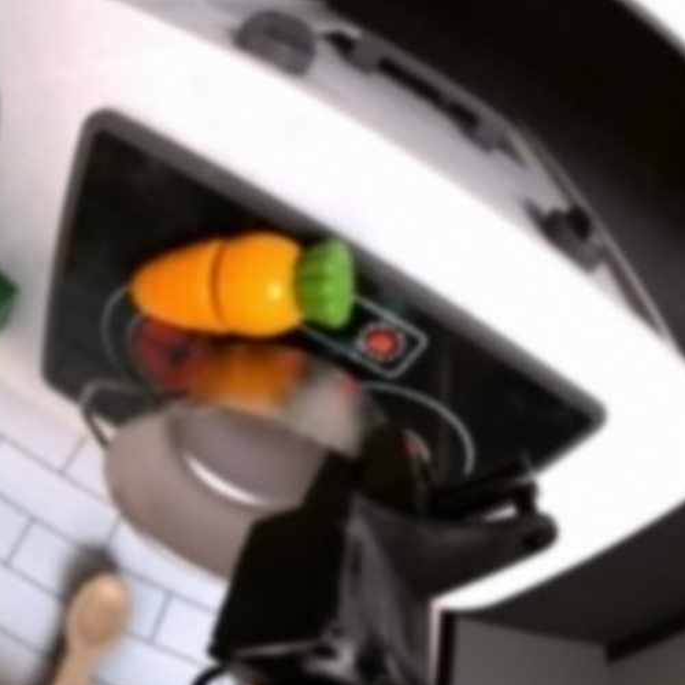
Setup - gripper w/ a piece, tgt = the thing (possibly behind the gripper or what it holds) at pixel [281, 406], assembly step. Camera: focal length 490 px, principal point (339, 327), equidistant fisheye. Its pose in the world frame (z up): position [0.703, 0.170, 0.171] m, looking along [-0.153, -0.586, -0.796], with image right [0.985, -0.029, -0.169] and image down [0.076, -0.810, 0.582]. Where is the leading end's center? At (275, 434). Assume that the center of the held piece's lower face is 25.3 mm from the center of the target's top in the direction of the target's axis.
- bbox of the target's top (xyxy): [48, 125, 596, 556]
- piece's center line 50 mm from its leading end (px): (246, 521)
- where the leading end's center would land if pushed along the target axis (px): (288, 397)
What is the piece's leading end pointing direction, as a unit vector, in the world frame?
[-0.04, -0.08, -1.00]
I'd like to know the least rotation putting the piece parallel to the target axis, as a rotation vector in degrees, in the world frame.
[4, -2, 0]
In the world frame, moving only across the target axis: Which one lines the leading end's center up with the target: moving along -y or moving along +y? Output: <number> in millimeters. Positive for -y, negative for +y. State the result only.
7.4
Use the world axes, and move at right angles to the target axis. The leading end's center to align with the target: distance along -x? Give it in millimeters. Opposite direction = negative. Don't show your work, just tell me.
4.6
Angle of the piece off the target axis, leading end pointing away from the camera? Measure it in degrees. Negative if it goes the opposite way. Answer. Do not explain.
5
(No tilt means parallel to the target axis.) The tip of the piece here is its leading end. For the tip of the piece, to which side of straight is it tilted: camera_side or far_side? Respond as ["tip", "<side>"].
["tip", "far_side"]
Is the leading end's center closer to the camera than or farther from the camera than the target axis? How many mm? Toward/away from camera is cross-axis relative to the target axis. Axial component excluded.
closer, 8.5 mm
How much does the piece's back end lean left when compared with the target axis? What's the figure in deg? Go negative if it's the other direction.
-1
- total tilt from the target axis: 5°
